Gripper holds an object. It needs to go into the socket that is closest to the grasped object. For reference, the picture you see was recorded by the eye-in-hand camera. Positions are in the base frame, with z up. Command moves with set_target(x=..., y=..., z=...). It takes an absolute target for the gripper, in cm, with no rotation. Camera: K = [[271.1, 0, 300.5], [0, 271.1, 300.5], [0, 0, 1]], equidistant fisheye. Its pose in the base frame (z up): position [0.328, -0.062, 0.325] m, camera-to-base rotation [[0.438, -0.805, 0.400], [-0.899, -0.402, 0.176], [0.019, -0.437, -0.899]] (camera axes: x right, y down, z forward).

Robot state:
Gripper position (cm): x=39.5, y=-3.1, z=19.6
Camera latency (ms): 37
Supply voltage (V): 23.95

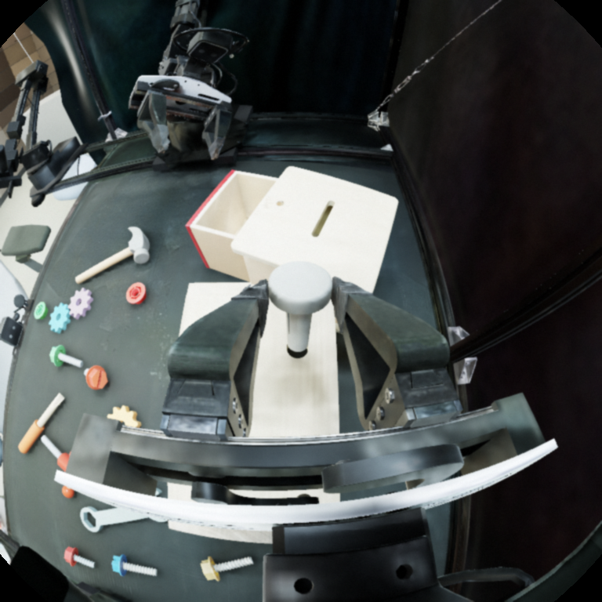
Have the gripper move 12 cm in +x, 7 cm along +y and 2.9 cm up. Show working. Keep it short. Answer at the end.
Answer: Now at x=39.5, y=-3.1, z=19.6
Move by x=12.0, y=7.0, z=2.9
x: 39.5 + 12.0 = 51.5
y: -3.1 + 7.0 = 3.9
z: 19.6 + 2.9 = 22.5
=> set_target(x=51.5, y=3.9, z=22.5)

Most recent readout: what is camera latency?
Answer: 37 ms

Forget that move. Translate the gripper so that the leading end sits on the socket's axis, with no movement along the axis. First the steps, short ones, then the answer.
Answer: Now at x=39.5, y=-3.1, z=19.6
Move by x=0.4, y=0.2, z=0.0
x: 39.5 + 0.4 = 39.9
y: -3.1 + 0.2 = -2.9
z: 19.6 + 0.0 = 19.6
=> set_target(x=39.9, y=-2.9, z=19.6)
